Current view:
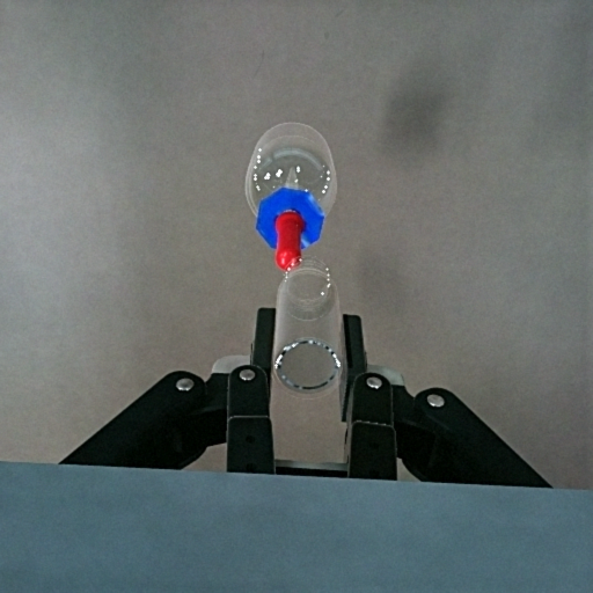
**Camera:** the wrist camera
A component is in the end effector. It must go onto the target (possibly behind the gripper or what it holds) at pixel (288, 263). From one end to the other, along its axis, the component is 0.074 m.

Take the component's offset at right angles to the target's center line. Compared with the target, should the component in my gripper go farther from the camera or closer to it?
It should go closer to the camera.
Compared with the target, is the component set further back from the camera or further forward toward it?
Further back
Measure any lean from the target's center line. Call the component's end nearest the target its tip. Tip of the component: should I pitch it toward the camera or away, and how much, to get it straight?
Toward, 4°
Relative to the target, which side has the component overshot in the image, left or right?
Right
